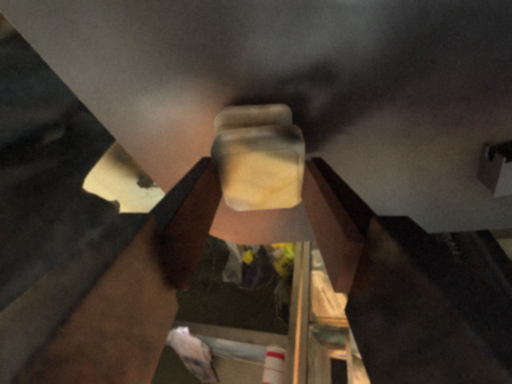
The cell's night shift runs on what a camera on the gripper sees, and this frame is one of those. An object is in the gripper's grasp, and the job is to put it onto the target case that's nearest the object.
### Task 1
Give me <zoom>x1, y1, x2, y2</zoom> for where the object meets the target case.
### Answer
<zoom>190, 80, 350, 240</zoom>
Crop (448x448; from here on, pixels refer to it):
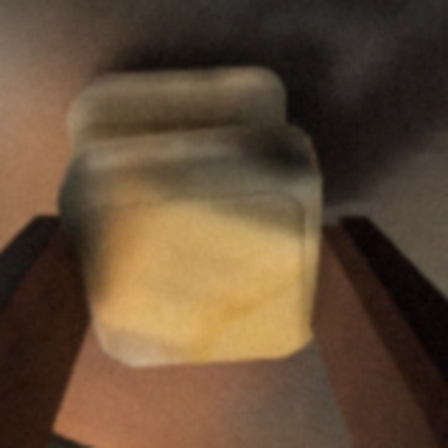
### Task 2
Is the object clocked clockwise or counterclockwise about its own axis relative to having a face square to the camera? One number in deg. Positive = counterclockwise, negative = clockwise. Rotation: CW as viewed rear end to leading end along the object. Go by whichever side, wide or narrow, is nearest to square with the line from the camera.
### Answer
+7.1
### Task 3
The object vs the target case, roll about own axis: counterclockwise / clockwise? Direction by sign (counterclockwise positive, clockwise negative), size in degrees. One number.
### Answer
+0.6
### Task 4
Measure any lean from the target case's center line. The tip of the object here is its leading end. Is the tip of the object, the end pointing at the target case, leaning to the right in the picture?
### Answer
No
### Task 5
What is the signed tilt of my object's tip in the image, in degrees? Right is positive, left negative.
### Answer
-9.1°
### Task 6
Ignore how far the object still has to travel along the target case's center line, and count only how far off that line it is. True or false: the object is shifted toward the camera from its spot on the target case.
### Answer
True
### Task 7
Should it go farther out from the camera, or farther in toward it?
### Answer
Farther out from the camera, 2.1 mm.
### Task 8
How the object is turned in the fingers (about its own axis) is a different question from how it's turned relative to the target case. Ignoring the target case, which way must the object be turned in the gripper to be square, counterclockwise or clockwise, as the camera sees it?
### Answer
It must be turned clockwise in the gripper.
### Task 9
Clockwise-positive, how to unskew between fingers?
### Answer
+6.8°
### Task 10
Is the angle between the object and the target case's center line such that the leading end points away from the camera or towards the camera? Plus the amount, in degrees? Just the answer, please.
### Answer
away, 3.8°
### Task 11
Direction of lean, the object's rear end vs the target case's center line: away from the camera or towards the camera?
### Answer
towards
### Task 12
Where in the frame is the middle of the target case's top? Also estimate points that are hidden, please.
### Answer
(174, 206)
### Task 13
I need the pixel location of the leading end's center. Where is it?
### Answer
(197, 233)
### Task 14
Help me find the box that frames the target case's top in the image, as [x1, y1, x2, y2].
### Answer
[64, 114, 269, 281]
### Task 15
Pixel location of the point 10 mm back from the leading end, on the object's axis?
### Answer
(197, 275)
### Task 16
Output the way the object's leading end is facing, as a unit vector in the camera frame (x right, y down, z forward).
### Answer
[0.02, -0.68, 0.73]
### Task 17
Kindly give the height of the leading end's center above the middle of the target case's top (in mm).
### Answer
7.4 mm
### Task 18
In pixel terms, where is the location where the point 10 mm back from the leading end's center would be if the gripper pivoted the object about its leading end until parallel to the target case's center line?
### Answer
(185, 275)
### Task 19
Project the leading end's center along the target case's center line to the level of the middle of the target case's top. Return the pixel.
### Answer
(206, 205)
